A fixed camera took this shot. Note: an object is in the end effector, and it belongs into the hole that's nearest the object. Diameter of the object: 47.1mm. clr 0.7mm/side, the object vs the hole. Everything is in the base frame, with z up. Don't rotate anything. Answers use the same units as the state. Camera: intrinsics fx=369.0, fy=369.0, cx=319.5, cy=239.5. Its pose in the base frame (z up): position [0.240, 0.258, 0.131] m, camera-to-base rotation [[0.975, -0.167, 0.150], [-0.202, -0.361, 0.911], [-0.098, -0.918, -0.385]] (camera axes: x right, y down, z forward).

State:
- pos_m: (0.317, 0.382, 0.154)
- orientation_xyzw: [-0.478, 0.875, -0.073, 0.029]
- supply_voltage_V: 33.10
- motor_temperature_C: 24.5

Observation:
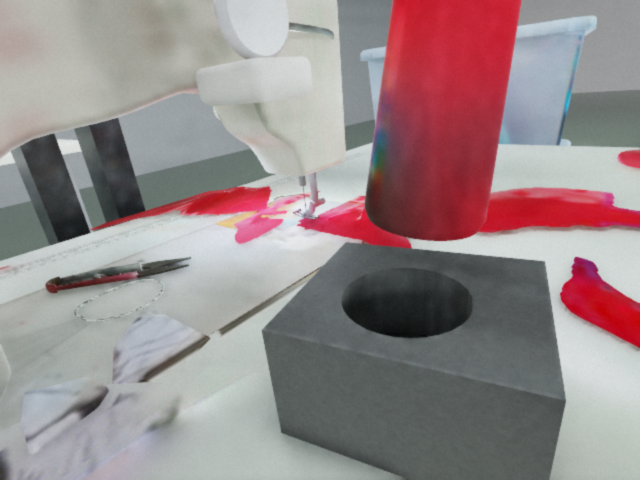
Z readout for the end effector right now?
0.154
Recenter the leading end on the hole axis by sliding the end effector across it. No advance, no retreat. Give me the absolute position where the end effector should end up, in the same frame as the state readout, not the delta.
(0.302, 0.365, 0.154)
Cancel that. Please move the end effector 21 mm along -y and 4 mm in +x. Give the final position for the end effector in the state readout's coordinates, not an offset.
(0.321, 0.361, 0.154)
